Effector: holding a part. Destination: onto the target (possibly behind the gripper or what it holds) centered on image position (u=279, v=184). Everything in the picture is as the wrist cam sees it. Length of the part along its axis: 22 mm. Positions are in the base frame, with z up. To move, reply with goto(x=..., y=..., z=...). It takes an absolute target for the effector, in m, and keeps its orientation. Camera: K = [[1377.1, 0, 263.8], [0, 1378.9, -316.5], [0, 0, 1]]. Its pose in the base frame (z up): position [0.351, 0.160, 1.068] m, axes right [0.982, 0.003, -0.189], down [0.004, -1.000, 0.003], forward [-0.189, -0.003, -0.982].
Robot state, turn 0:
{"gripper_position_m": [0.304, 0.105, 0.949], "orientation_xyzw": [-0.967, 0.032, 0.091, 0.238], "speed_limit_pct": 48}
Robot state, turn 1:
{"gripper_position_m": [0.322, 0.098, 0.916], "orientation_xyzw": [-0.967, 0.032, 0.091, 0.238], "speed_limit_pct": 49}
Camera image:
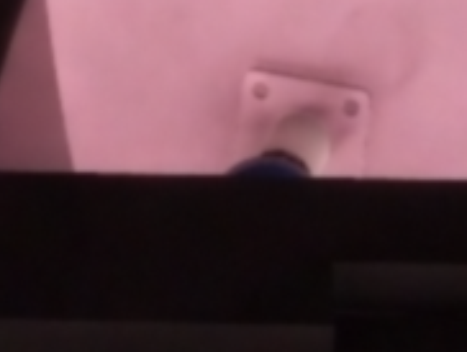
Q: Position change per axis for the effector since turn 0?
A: [0.018, -0.007, -0.033]
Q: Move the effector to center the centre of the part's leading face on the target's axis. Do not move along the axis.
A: goto(x=0.322, y=0.098, z=0.916)
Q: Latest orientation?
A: [-0.967, 0.032, 0.091, 0.238]
